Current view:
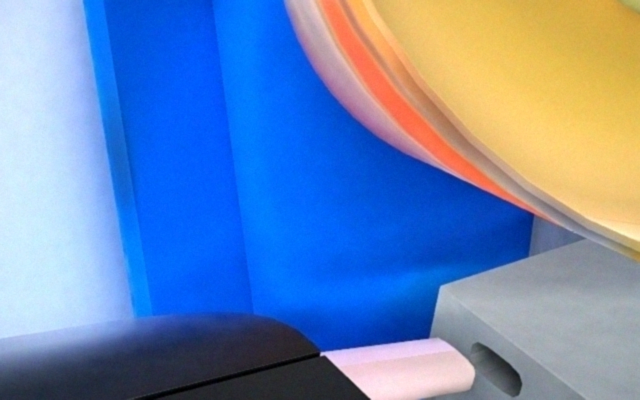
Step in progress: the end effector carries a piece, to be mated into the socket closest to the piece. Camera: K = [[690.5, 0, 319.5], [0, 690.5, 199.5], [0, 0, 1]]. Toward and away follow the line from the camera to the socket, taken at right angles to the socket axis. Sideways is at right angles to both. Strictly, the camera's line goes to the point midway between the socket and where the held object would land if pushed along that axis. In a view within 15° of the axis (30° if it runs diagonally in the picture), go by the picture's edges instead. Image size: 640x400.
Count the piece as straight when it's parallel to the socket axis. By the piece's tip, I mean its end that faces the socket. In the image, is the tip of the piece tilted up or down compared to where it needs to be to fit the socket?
down
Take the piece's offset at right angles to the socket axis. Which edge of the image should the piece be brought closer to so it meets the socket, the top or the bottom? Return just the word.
bottom
